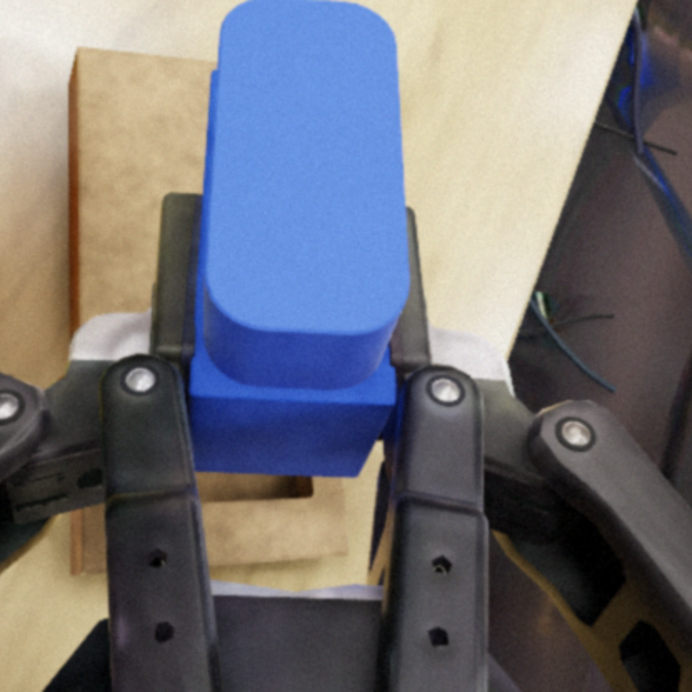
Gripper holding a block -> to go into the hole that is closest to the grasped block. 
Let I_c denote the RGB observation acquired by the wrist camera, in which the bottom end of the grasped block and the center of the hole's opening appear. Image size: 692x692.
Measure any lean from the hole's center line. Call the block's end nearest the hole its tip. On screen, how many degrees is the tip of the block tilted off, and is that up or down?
10°, down
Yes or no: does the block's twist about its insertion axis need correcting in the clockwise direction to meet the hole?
No
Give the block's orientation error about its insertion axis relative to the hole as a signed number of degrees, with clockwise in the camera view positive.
7°
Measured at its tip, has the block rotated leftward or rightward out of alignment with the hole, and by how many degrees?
Rightward, 14°
